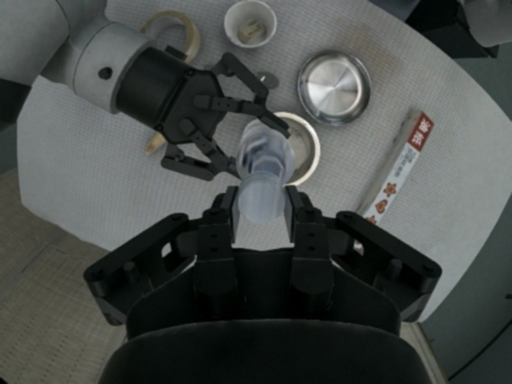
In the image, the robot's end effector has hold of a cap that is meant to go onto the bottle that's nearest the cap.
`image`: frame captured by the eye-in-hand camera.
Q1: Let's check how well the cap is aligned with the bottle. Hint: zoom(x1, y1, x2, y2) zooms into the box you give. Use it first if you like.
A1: zoom(200, 130, 300, 230)
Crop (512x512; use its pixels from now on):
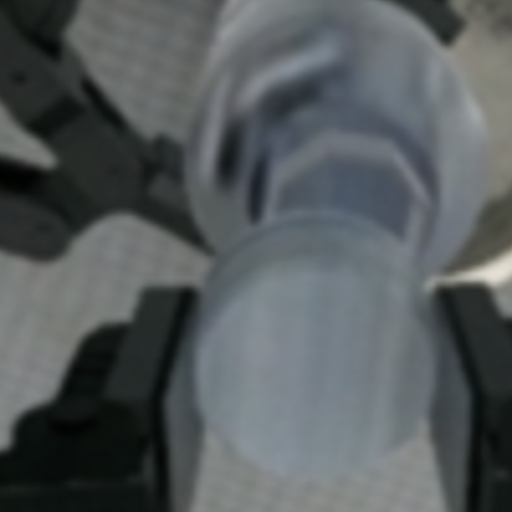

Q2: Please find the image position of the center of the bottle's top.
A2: (348, 231)

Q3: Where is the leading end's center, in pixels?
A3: (314, 318)

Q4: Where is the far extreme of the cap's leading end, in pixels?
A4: (326, 418)

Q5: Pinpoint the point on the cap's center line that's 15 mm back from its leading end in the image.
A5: (316, 373)

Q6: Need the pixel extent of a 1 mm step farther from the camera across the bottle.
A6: 6.2

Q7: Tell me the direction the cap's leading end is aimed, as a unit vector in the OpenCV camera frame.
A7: [0.01, -0.45, 0.89]

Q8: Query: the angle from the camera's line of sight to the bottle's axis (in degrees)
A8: 19°

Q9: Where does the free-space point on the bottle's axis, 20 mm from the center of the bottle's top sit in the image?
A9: (356, 279)

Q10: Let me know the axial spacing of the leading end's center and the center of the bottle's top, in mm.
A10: 25.6 mm

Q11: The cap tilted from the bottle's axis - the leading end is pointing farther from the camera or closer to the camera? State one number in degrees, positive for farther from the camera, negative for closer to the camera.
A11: -3

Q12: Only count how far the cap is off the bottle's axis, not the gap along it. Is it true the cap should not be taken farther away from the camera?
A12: Yes

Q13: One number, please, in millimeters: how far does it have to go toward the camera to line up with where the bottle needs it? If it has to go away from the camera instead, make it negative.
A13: +2.8 mm

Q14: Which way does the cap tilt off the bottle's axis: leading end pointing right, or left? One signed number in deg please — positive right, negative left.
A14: 1

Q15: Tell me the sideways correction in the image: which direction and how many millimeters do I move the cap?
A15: Right, 6.1 mm
